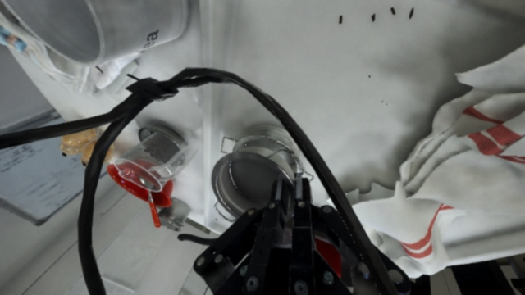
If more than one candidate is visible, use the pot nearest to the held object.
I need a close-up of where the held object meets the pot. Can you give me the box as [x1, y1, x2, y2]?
[200, 90, 340, 230]
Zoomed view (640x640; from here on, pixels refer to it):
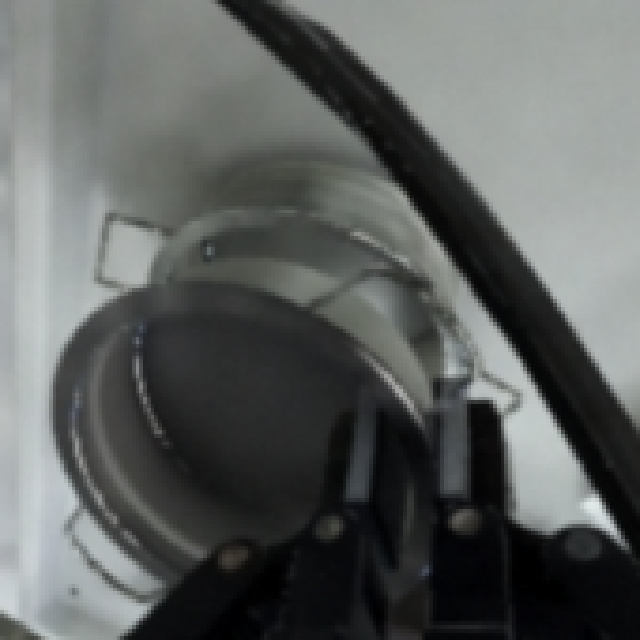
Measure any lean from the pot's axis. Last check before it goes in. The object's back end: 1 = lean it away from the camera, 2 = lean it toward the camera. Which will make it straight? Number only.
1
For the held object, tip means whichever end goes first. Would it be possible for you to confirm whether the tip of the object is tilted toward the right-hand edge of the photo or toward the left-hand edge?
It is tilted toward the right-hand edge.
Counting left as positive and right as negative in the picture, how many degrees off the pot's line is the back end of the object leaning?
6°
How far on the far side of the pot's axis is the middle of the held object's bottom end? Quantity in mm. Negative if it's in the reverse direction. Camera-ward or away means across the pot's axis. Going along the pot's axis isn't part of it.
-8.9
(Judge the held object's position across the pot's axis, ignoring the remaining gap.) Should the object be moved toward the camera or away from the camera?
away from the camera
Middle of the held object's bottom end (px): (276, 399)
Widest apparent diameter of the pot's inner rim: 292 px
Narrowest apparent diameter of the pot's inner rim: 184 px
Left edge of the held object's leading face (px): (137, 333)
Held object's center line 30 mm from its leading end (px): (233, 471)
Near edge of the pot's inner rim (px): (336, 242)
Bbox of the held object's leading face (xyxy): [134, 255, 434, 523]
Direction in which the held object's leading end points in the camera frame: [0.32, -0.41, 0.86]
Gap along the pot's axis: 28.8 mm
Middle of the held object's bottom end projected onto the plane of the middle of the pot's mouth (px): (306, 322)
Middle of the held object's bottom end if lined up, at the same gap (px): (268, 416)
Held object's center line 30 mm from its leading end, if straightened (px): (237, 497)
